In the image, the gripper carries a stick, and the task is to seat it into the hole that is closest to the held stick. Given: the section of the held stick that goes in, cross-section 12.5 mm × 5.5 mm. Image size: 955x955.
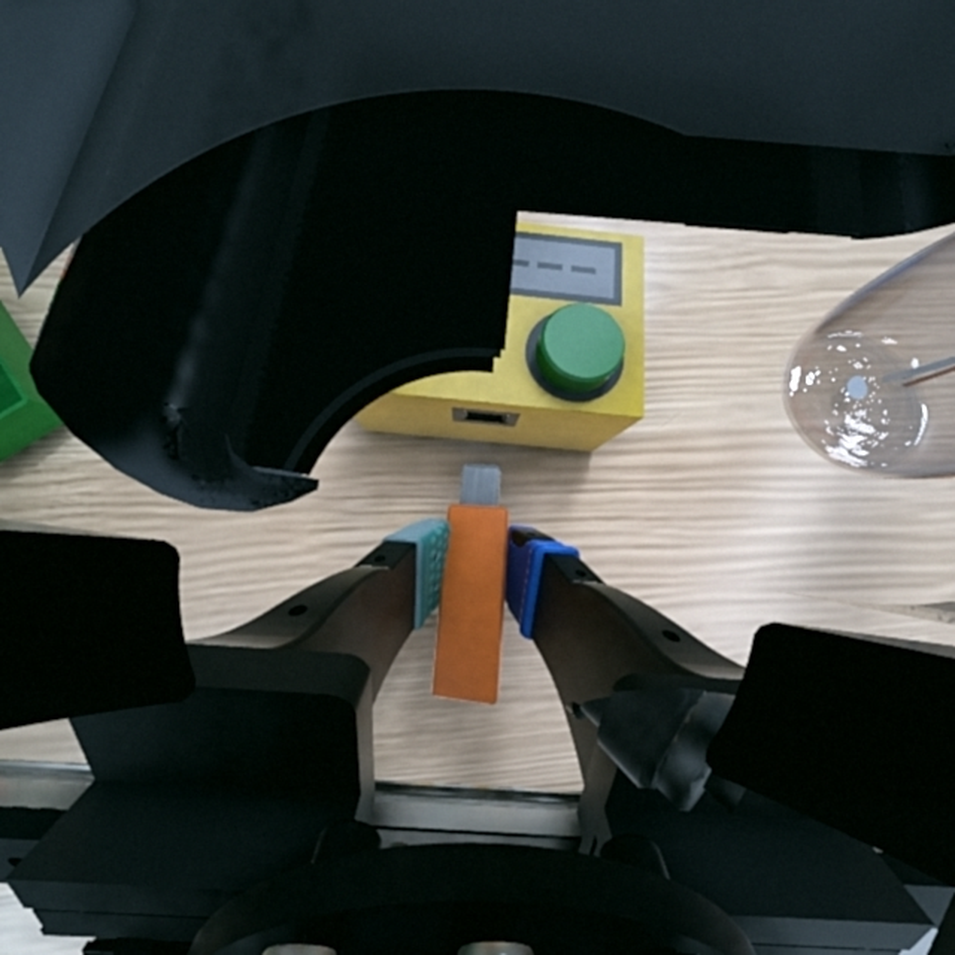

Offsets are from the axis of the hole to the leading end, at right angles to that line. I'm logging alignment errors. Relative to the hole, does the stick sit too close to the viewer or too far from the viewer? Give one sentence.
It sits too close to the viewer.
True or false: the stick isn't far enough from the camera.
True
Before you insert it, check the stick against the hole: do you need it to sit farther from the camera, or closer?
Farther
